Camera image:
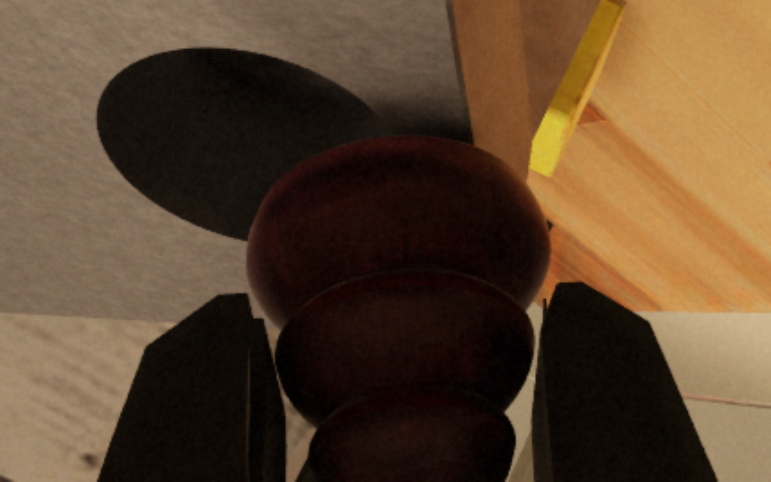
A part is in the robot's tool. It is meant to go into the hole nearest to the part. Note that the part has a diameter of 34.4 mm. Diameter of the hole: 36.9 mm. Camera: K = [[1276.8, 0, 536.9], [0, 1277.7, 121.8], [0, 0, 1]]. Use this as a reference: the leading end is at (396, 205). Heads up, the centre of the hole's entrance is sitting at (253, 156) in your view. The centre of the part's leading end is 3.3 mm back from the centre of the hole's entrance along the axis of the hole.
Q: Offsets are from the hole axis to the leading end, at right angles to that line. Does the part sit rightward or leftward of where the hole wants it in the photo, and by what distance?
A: Rightward, 17.7 mm

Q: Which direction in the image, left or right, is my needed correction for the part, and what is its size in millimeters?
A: Left, 17.7 mm

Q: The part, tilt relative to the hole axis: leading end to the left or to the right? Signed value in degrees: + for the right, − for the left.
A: -13

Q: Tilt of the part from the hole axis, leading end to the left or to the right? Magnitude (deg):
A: left, 13°

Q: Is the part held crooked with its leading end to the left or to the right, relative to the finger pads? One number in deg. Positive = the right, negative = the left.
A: -1
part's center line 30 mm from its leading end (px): (412, 444)
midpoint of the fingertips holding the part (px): (405, 346)
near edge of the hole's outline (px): (272, 56)
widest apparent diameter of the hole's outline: 319 px
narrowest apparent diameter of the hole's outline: 184 px
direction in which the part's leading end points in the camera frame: [-0.12, -0.78, 0.61]
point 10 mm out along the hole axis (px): (231, 224)
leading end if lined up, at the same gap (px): (246, 177)
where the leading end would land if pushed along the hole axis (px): (401, 183)
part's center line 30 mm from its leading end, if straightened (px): (345, 439)
